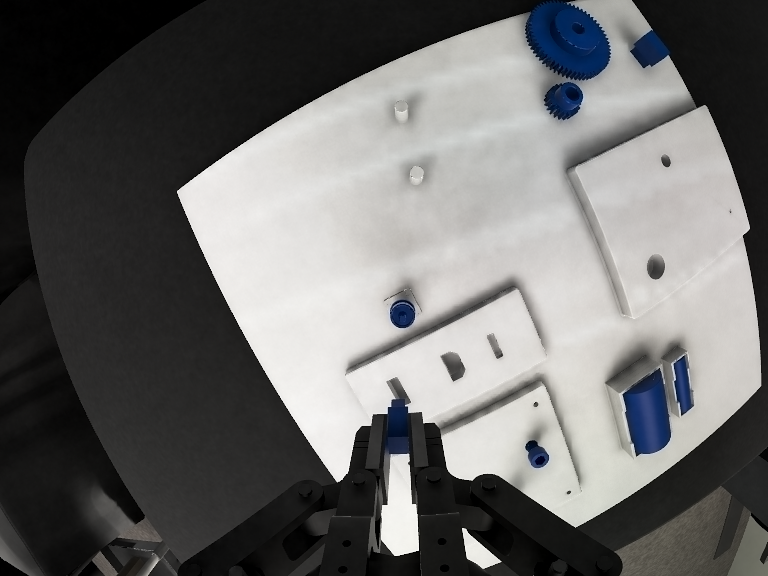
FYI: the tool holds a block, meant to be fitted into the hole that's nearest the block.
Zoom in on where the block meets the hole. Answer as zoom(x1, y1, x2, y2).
zoom(350, 340, 480, 470)
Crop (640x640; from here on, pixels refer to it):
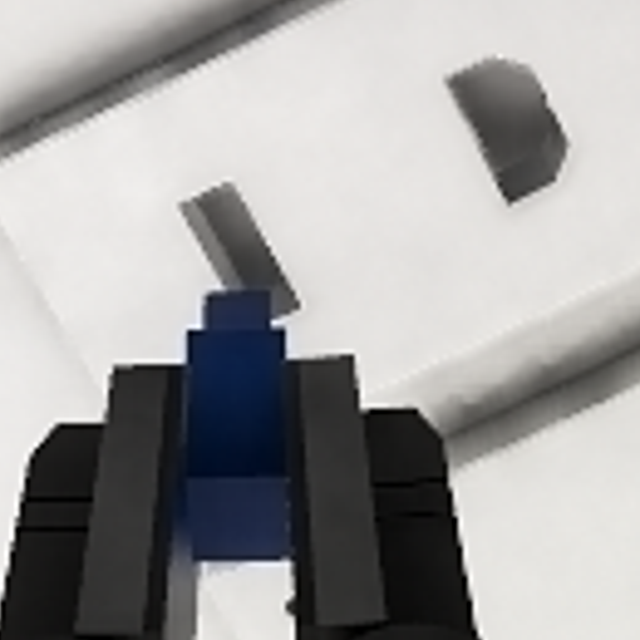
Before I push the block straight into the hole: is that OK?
No. Tilt the block's rear end 5 degrees to the near side, pivoting on its leading end. Twist it 25 degrees counterclockwise, as seen from its rear end. Move the block 1 mm left and 6 mm to the far side. Then push it straight in.
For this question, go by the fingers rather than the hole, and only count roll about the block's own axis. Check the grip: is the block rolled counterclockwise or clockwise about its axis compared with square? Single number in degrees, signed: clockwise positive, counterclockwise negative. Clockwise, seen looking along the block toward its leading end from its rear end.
1
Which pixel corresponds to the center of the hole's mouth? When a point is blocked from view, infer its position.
(240, 256)
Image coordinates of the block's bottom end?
(240, 368)
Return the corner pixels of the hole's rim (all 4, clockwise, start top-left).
(176, 204), (231, 179), (303, 307), (248, 331)
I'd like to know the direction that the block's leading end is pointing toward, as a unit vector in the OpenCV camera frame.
[0.04, -0.20, 0.98]
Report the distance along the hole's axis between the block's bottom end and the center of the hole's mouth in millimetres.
42 mm
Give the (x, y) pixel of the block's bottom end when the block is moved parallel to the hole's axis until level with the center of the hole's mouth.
(246, 212)
